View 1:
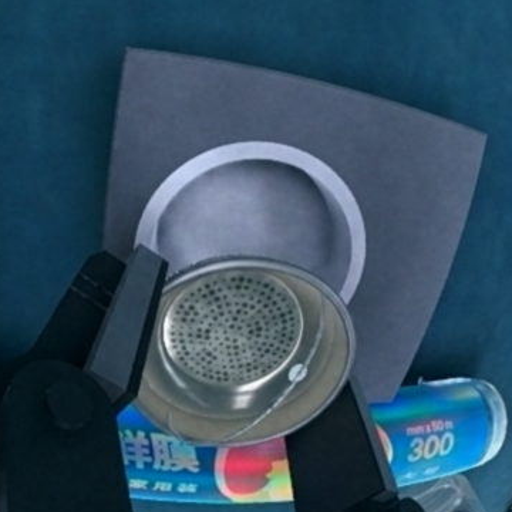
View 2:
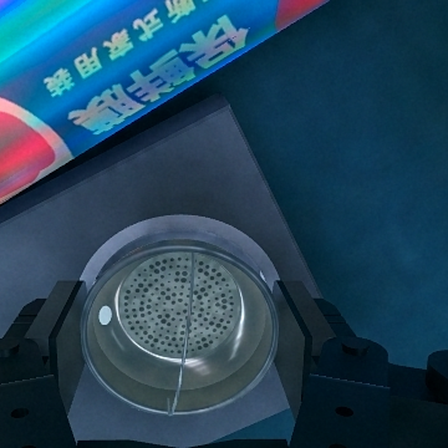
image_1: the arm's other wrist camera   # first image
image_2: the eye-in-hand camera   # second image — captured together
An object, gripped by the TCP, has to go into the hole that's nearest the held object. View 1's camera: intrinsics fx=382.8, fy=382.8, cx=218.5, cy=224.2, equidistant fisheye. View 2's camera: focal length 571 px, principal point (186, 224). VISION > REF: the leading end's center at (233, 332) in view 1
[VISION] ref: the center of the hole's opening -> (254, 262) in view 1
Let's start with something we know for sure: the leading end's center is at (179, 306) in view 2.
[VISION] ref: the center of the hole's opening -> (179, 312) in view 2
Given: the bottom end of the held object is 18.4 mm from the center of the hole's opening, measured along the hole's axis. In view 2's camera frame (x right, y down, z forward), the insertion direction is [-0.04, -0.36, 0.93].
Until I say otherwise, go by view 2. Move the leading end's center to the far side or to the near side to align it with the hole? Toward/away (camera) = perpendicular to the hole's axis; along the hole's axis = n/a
far side
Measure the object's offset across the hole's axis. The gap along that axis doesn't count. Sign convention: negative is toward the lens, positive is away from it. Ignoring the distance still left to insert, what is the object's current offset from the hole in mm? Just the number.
-12.6
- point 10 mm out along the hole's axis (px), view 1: (259, 278)
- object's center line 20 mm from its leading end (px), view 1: (243, 386)
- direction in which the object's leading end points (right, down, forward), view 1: [-0.07, -0.30, 0.95]
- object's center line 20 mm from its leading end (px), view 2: (180, 347)
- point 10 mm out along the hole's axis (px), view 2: (180, 329)
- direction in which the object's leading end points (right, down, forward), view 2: [-0.02, -0.37, 0.93]
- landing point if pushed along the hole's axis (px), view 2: (177, 277)
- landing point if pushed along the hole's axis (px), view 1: (228, 297)
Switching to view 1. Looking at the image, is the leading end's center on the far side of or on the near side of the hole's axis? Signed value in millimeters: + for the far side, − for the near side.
8.6
